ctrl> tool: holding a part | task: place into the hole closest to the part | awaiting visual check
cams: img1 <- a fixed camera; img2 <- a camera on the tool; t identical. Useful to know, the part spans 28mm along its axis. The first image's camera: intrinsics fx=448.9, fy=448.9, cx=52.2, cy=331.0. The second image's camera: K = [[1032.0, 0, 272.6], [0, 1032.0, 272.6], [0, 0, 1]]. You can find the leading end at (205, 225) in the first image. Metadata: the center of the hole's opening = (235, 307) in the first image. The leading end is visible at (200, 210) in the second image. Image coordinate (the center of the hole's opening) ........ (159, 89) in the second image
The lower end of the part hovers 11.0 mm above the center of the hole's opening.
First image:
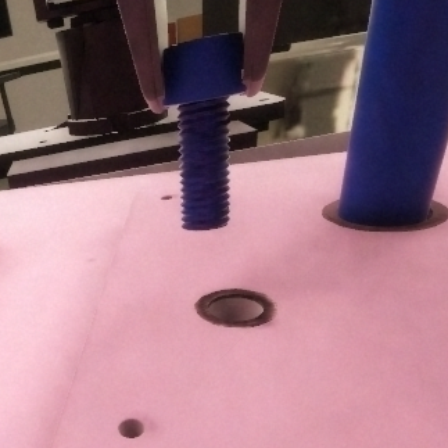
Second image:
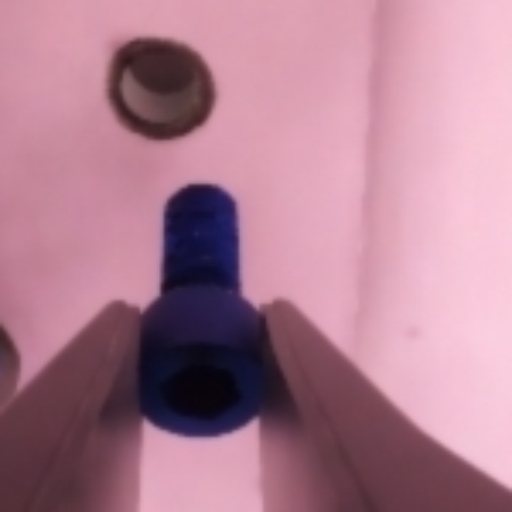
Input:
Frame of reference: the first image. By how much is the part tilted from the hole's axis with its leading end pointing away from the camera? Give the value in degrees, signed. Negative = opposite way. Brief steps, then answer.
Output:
Leading end at (205, 225)
20 mm back along its center line: (203, 100)
If it were straight, that would be at (205, 101)
The difference has a component of 3.2 px further from the camera
At about 1.1 px/mm, that's 3.2 / 1.1 = 2.9 mm
Its back end leans asin(2.9 / 20) = 8° that way, so its leading end points nearer to the camera
Answer: -8
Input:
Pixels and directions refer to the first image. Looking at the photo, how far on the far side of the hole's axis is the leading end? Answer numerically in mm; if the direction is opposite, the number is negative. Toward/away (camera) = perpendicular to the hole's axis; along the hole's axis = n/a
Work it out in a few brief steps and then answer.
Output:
The first image: leading end at (205, 225), hole at (235, 307)
The second image: leading end at (200, 210), hole at (159, 89)
Let g be the gap along the axis, d the offset away from the first image's camera, and s the offset to the right in the first image
s ≈ -5.2 mm
In the first image it looks 14.3 mm out along the axis: 0.85 g + 0.52 d + 0.02 s = 14.3
In the second image it looks 12.3 mm out along the axis: 0.37 g + 0.92 d + 0.14 s = 12.3
Solving: g = 11.0 mm, d = 9.7 mm
Answer: 9.7
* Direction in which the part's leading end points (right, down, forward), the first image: [0.16, 0.90, 0.41]
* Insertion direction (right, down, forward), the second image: [-0.04, -0.52, 0.85]
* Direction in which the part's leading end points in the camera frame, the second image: [-0.05, -0.64, 0.77]
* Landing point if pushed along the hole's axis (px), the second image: (202, 168)
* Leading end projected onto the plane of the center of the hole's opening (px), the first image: (205, 280)
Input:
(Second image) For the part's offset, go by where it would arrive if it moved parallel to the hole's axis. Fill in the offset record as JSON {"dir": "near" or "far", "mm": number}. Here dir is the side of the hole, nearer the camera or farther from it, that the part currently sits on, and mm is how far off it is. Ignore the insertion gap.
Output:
{"dir": "far", "mm": 9.3}
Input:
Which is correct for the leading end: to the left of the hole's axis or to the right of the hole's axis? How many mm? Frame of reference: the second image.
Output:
6.0 mm right
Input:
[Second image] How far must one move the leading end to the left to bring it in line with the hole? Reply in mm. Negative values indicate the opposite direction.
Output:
6.0
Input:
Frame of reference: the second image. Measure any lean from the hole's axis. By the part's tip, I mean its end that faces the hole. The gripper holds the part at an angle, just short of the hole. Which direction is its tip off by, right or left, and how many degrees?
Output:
Left, 2 degrees
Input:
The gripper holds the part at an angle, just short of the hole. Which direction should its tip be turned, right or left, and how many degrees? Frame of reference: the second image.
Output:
Right, 2 degrees
